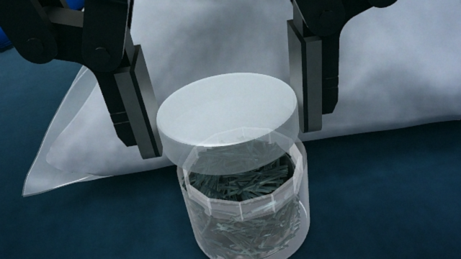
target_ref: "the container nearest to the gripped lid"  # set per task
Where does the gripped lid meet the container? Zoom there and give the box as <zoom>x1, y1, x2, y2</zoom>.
<zoom>150, 0, 370, 220</zoom>
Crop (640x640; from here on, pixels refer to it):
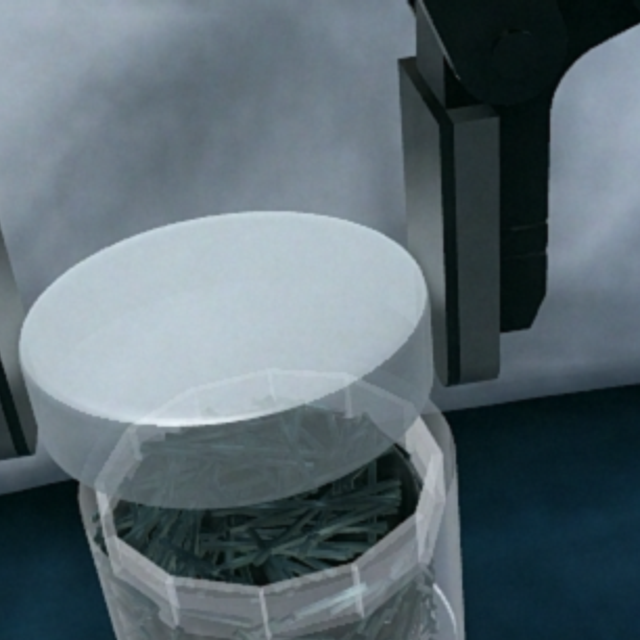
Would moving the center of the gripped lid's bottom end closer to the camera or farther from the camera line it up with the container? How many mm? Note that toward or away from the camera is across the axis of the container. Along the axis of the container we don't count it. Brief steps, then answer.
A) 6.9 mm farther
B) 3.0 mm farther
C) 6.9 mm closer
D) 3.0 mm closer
Lower end at (233, 379), container at (265, 468)
Gap along the axis ≈ 10.7 mm
Pushed straight on, it lands at (243, 440)
Its miss has a component of 30.6 px farther from the camera
Scale that way ≈ 4.44 px/mm
Offset = 30.6 / 4.44 = 6.9 mm
Answer: C
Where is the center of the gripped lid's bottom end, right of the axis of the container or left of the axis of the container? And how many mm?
Left, 2.3 mm
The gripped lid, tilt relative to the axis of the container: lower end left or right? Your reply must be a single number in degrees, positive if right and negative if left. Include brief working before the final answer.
Lower end at (233, 379)
10 mm back along its center line: (222, 316)
If it were straight, that would be at (222, 317)
The difference has a component of 0.5 px right
At about 7.59 px/mm, that's 0.5 / 7.59 = 0.1 mm
Its back end leans asin(0.1 / 10) = 1° that way, so its lower end points left
Answer: -1
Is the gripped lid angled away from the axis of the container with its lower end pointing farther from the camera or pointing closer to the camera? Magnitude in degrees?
Closer, 1 degree
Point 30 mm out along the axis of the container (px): (233, 279)
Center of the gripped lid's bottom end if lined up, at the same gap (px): (254, 405)
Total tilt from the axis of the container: 1 degree
